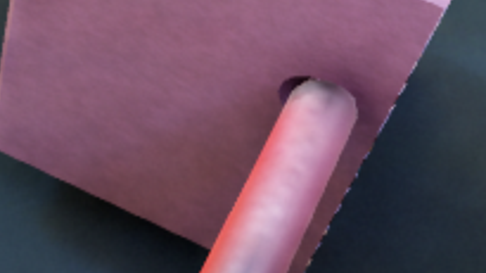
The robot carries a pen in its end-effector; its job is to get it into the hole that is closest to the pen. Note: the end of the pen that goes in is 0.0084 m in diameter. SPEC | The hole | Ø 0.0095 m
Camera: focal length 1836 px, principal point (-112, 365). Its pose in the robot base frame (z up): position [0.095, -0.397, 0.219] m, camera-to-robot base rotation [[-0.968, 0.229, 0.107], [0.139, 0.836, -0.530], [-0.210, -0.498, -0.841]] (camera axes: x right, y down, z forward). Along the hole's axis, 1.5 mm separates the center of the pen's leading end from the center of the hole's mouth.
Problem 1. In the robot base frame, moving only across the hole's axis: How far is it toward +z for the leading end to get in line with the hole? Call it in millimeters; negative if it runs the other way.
-4

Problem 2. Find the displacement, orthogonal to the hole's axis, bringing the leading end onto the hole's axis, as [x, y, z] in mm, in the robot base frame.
[1.8, -1.3, -4.4]

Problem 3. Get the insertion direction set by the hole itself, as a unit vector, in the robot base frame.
[-0.60, -0.80, 0.00]

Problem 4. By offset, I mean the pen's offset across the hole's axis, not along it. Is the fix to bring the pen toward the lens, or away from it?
Away from the lens, 5 mm.

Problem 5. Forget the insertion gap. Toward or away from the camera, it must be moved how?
Away from the camera

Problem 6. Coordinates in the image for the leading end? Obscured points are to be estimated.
(329, 95)

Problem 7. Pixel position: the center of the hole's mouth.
(316, 103)

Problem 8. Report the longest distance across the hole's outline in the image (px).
80

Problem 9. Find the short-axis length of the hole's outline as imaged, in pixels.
47

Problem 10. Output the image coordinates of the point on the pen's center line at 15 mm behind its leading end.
(279, 197)

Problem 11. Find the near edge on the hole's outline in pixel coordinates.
(327, 81)

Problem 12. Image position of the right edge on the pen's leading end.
(360, 108)

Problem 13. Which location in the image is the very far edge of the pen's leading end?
(320, 112)

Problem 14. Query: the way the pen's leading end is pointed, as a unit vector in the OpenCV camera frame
[0.45, -0.81, 0.37]

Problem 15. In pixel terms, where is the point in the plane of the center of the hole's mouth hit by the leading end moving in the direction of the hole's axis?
(334, 84)
